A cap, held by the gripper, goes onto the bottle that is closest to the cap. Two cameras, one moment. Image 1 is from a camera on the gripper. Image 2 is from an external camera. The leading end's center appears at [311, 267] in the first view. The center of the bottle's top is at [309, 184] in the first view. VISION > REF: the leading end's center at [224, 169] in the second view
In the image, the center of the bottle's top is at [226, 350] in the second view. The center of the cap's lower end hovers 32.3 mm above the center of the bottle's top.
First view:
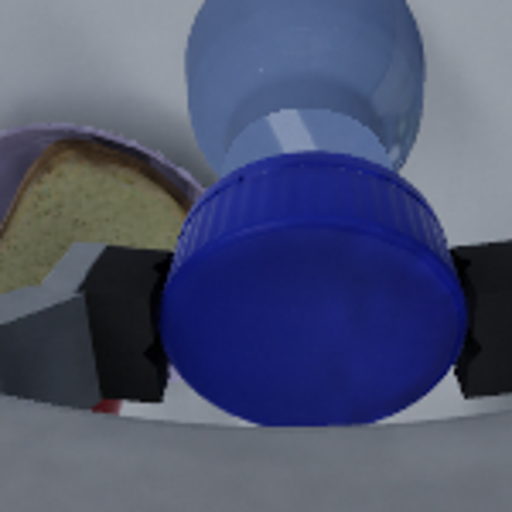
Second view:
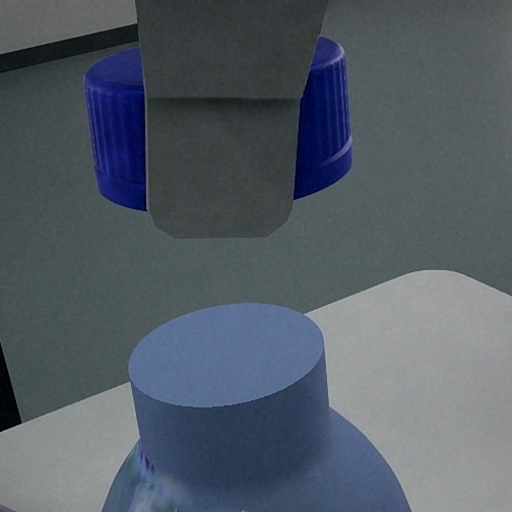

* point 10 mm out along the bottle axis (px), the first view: [310, 211]
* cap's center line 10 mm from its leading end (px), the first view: [312, 307]
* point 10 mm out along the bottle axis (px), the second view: [218, 298]
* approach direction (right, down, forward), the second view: [0.13, 0.89, 0.44]
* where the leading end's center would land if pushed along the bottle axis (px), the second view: [248, 346]
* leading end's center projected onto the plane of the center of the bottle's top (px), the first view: [308, 168]
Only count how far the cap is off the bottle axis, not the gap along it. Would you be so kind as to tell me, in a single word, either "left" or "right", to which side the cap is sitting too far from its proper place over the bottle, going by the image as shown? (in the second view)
right
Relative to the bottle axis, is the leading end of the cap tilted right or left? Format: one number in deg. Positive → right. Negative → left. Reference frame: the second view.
-2
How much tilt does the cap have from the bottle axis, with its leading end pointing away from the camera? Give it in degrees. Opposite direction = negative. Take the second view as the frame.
-1
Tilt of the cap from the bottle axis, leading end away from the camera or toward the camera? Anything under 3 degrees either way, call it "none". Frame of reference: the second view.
none
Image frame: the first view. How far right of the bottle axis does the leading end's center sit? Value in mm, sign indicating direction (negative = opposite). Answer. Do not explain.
-0.1
